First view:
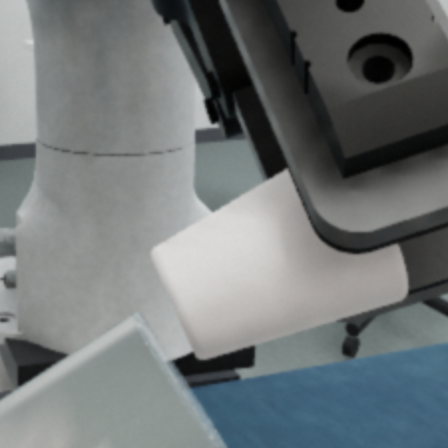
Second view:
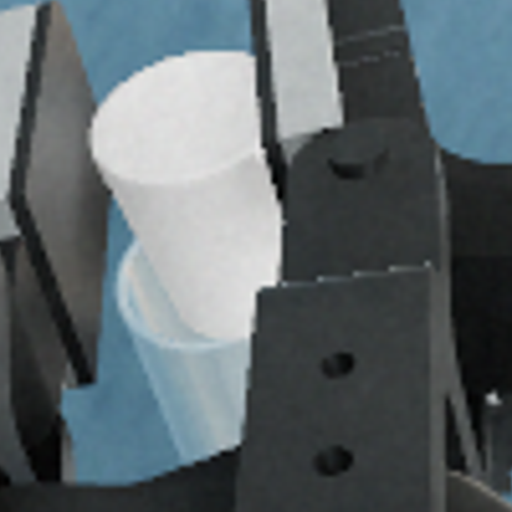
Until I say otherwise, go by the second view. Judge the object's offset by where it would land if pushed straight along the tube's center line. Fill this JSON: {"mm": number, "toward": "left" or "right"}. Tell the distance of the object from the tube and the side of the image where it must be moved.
{"mm": 4, "toward": "left"}
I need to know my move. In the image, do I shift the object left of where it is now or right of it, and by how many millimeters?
Left of it, 4 mm
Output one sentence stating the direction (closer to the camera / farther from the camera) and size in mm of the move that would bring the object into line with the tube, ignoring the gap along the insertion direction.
Move it 8 mm farther from the camera.
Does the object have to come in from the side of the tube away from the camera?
No
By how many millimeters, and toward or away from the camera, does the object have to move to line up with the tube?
8 mm away from the camera.
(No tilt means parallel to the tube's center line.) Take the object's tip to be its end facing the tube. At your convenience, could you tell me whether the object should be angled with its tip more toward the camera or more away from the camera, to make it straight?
Away
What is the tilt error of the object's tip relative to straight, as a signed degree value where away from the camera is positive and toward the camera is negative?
-9°
